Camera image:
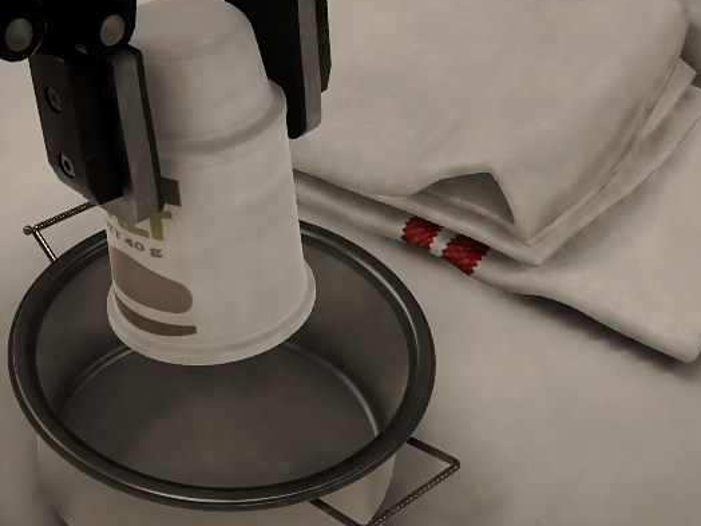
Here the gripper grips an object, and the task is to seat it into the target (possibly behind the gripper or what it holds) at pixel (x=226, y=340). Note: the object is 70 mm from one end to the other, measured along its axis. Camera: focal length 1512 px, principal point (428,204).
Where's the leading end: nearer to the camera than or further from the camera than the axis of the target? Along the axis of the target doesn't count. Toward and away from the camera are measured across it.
nearer
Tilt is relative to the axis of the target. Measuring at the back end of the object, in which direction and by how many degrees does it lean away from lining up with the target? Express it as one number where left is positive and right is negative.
+9°
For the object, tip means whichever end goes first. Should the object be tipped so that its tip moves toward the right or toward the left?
Its tip should move toward the left.
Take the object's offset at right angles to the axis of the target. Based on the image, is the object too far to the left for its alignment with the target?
Yes
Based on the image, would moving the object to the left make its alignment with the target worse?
Yes
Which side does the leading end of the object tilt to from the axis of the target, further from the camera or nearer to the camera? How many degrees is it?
nearer, 5°
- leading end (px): (212,300)
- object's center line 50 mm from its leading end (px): (188,104)
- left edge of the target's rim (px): (33,329)
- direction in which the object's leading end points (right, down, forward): [0.02, 0.83, 0.56]
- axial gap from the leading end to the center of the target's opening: 20.3 mm
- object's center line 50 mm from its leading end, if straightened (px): (225,117)
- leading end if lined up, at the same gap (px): (231,276)
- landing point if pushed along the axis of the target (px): (208,365)
